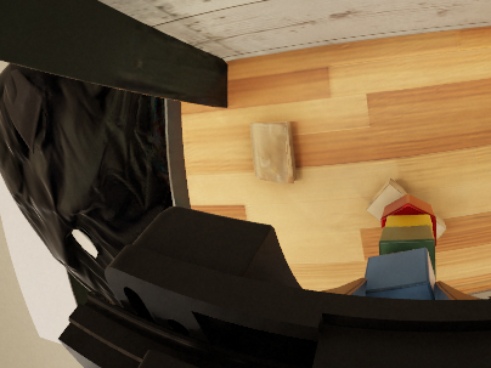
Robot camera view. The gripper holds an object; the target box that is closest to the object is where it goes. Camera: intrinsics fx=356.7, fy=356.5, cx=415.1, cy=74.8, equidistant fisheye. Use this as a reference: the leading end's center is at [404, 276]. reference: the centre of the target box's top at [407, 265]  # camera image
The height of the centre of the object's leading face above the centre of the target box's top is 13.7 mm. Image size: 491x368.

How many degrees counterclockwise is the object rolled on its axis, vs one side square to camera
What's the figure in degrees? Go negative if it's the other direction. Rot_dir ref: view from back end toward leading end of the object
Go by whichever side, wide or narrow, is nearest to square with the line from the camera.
14
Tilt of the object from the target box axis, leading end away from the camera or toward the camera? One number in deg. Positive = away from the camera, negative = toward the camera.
-14
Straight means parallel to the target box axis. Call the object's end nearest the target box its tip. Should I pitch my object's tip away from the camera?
Yes.
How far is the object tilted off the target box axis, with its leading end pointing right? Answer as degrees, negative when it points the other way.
1
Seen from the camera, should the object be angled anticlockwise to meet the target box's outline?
No
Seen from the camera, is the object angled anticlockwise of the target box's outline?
Yes
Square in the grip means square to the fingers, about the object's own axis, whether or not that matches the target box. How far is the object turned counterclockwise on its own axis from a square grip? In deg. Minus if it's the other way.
16
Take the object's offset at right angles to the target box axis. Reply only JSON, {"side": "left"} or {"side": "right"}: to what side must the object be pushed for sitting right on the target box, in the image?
{"side": "right"}
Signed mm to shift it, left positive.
-1.6 mm
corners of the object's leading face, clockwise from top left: [367, 256], [426, 246], [439, 293], [383, 302]
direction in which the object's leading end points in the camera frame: [-0.01, -0.09, 1.00]
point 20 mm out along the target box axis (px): [407, 280]
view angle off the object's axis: 37°
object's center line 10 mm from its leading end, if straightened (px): [404, 284]
